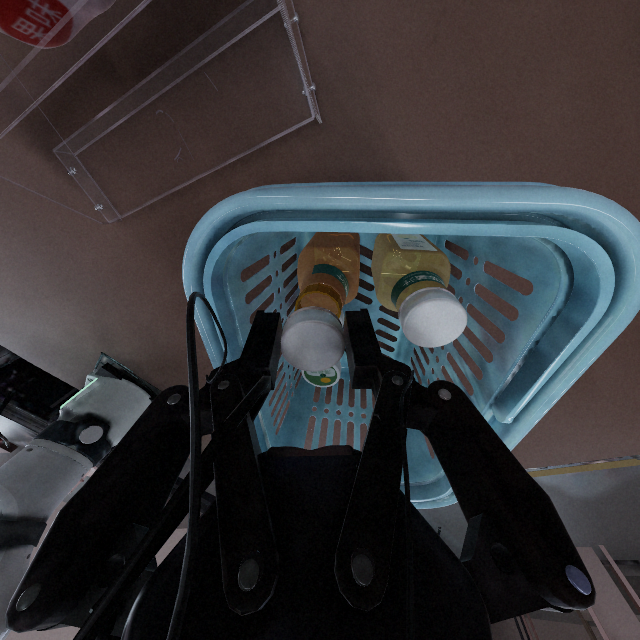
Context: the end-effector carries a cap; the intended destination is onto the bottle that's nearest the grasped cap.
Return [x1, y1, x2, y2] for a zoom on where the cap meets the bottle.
[270, 270, 380, 380]
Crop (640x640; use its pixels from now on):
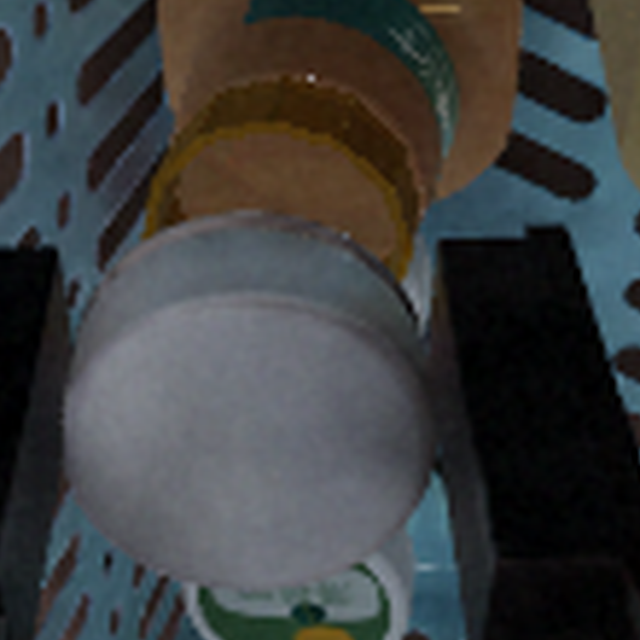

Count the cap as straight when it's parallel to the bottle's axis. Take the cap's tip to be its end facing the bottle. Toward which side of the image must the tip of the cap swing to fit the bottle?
Right

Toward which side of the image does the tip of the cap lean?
Left

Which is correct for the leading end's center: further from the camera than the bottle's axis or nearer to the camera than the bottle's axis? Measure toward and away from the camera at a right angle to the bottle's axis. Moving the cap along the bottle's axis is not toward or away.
Further

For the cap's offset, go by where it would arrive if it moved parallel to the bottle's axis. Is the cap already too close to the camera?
No

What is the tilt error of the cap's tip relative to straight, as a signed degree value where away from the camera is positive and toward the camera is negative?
+4°

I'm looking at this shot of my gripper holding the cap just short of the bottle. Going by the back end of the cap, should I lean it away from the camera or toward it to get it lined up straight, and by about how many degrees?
Away from the camera, 4°

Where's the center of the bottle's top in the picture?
[275, 246]

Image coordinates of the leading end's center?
[250, 363]

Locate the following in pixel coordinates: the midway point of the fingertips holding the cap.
[249, 286]

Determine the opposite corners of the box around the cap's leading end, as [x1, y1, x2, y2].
[77, 209, 424, 496]

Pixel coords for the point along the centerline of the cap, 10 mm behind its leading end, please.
[249, 417]

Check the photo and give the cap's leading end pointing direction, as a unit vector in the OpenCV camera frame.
[-0.02, -0.52, 0.86]

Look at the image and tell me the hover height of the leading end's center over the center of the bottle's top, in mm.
16 mm

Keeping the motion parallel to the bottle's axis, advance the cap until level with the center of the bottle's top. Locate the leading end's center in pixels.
[273, 287]
